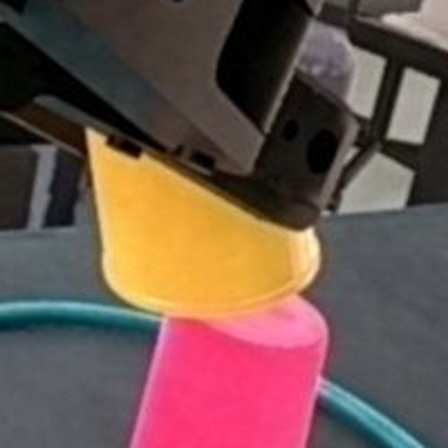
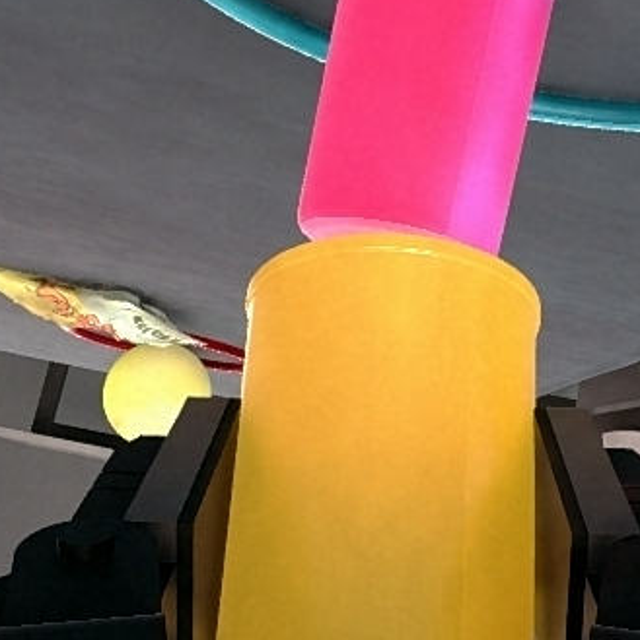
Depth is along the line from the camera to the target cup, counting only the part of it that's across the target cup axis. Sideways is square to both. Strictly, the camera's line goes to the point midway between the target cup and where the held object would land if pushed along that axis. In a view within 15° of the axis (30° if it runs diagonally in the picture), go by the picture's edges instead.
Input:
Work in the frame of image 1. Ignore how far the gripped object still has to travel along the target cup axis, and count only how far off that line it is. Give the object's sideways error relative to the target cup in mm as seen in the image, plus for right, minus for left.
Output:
-8.7 mm

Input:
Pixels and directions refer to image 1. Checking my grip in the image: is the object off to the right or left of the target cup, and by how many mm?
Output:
Left, 8.7 mm

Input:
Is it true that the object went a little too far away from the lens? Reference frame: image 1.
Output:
No

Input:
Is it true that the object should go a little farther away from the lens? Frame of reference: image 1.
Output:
Yes

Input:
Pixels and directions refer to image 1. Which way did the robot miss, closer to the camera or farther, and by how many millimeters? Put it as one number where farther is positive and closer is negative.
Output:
-8.0 mm

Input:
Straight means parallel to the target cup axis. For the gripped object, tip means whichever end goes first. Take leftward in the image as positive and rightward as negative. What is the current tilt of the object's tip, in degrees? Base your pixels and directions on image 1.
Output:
-17°

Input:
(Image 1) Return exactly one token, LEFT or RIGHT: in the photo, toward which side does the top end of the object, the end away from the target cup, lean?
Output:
LEFT

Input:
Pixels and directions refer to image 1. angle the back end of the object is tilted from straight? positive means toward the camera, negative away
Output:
+9°

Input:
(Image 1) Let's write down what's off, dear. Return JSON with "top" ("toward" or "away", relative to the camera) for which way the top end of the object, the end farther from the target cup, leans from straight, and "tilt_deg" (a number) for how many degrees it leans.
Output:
{"top": "toward", "tilt_deg": 9}

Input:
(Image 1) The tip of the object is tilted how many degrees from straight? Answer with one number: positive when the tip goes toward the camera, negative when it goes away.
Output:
-9°
